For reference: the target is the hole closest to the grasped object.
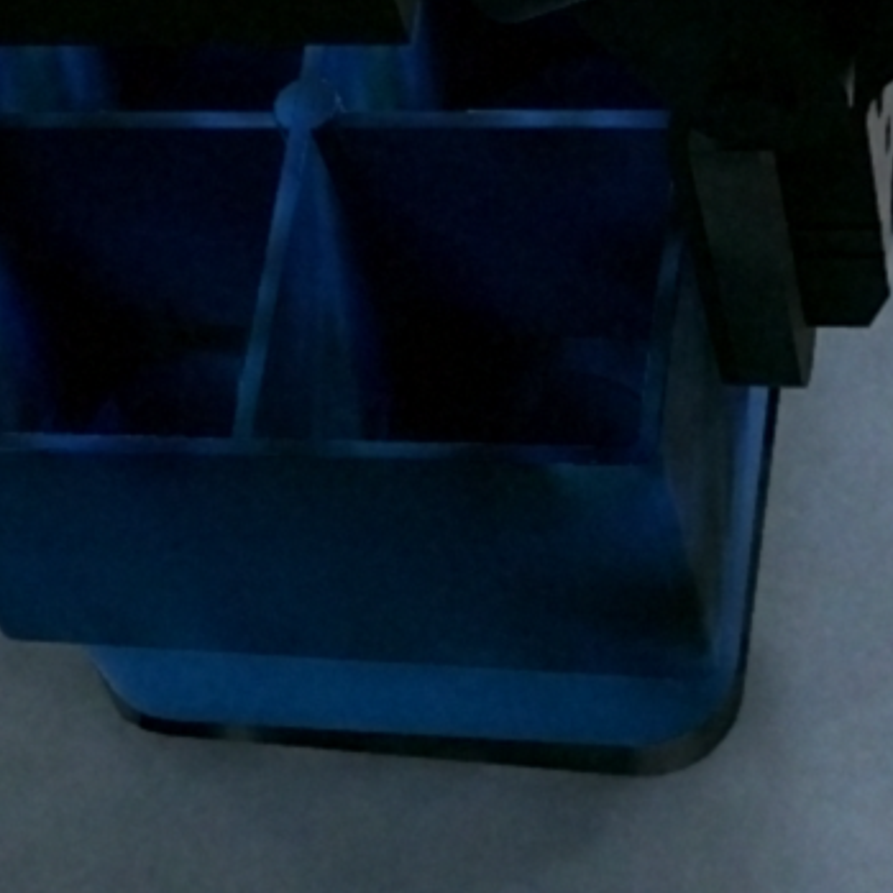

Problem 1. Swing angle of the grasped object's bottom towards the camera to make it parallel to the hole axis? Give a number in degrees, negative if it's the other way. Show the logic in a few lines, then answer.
If it were straight, the grasped object would be seen about 31° from end-on
It's seen about 30° from end-on
Its upper end leans 31 - 30 = 1° nearer to the camera, so its bottom points further from the camera
=> +1
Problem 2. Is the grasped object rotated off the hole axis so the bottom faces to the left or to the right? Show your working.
Bottom at (444, 434)
50 mm back along its center line: (321, 140)
If it were straight, that would be at (362, 121)
The difference has a component of 44.5 px to the left
At about 12.63 px/mm, that's 44.5 / 12.63 = 3.5 mm
Its upper end leans asin(3.5 / 50) = 4° that way, so its bottom points to the right
=> Right
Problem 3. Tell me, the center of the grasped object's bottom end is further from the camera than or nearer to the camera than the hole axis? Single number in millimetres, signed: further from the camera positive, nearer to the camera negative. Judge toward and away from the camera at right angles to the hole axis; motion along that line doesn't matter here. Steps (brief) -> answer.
Bottom at (444, 434), hole at (448, 458)
Gap along the axis ≈ 3.9 mm
Pushed straight in, it lands at (449, 454)
Its miss has a component of 2.8 px further from the camera
Scale that way ≈ 9.16 px/mm
Offset = 2.8 / 9.16 = 0.3 mm
=> +0.3
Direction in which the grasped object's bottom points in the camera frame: [0.23, 0.41, 0.88]
